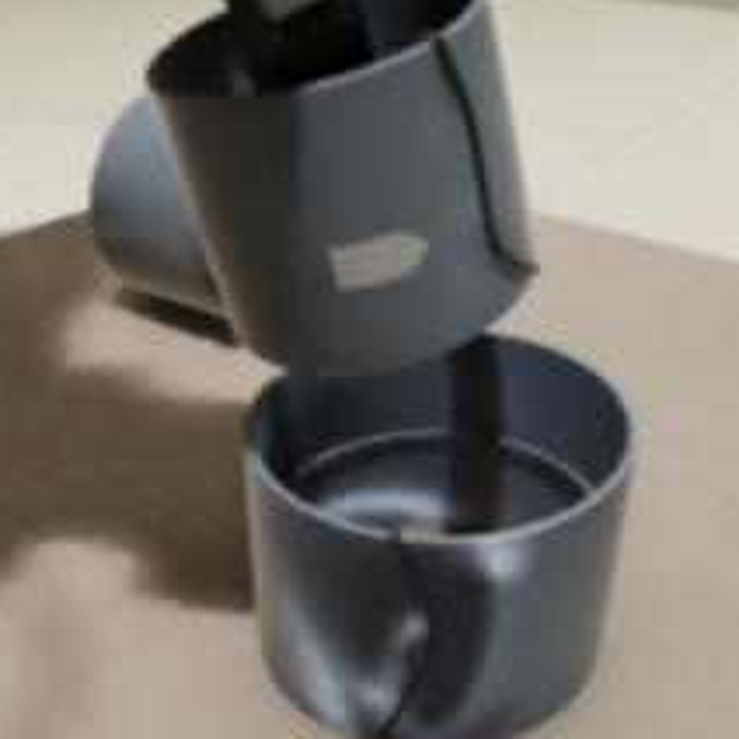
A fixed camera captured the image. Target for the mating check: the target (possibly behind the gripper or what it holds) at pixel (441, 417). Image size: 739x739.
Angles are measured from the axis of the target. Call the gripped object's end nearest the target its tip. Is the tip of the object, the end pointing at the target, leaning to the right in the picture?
Yes
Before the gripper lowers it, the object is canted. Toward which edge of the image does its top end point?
Left
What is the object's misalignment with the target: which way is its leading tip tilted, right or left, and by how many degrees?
Right, 12 degrees
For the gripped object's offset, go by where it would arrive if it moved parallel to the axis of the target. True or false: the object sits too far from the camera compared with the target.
True
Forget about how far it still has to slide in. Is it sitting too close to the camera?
No
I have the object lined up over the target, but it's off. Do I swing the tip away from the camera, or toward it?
Toward the camera.
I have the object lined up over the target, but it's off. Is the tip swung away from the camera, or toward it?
Away from the camera.
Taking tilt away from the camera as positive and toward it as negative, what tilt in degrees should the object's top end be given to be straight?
+8°
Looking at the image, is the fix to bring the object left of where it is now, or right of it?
The fix is to bring it right.
